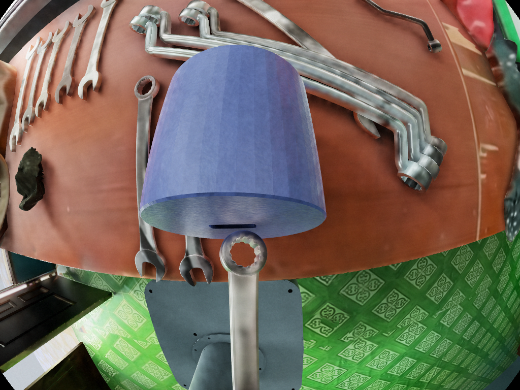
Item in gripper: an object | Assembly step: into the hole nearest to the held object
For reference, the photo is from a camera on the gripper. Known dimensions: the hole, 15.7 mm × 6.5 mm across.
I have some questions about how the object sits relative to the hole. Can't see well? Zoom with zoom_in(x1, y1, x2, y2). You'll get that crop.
zoom_in(90, 150, 330, 390)
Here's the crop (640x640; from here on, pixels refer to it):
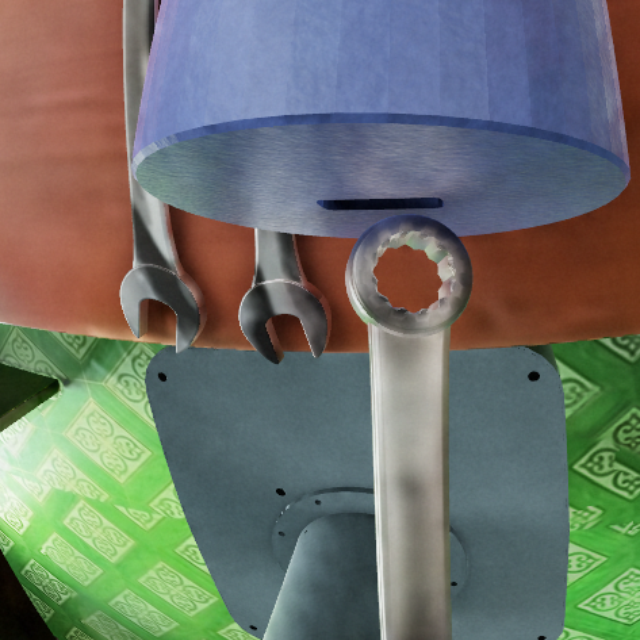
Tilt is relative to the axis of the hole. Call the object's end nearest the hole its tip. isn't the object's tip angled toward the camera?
no
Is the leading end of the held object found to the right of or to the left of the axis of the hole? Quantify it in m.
right, 0.0035 m
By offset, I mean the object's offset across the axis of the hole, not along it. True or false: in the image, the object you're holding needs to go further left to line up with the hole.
True
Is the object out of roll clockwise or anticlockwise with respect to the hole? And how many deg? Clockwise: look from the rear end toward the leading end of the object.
clockwise, 19°
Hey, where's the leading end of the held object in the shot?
(408, 217)
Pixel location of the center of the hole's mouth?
(380, 204)
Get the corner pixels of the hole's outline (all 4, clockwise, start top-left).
(312, 200), (441, 197), (445, 207), (326, 210)
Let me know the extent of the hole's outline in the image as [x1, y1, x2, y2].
[312, 197, 445, 210]
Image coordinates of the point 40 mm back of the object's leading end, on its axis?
(415, 547)
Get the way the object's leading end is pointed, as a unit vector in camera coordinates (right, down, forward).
[-0.03, -0.89, 0.46]
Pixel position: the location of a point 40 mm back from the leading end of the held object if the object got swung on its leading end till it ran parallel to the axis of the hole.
(415, 535)
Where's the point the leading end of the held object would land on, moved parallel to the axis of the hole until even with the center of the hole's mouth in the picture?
(408, 204)
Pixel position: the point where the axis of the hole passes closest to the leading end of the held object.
(380, 217)
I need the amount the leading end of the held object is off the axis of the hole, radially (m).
0.0035 m
